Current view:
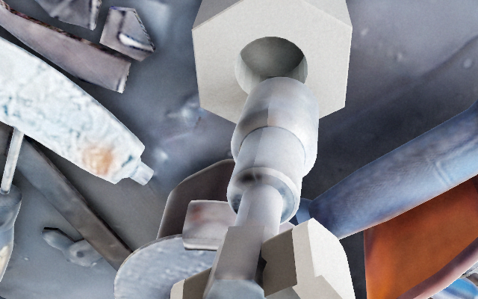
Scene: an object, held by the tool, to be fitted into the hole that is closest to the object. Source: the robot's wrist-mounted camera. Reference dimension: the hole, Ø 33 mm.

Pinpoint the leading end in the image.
(281, 111)
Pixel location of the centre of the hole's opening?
(271, 70)
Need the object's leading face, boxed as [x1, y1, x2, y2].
[245, 76, 319, 143]
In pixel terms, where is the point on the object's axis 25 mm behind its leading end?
(275, 138)
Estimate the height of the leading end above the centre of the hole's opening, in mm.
17.8
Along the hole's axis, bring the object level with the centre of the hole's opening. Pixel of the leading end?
(282, 90)
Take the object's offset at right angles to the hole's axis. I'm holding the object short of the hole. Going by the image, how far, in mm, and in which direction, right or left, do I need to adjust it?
5.3 mm, left
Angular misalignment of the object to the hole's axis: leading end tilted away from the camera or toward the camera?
Away
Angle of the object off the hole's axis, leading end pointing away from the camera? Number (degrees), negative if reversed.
7
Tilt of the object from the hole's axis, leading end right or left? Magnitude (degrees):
5 degrees right
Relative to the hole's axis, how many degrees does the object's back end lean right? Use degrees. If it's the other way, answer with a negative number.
-5
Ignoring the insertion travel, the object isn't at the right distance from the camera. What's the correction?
Bring it closer to the camera.
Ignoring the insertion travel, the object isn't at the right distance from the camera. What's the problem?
It's too far from the camera.
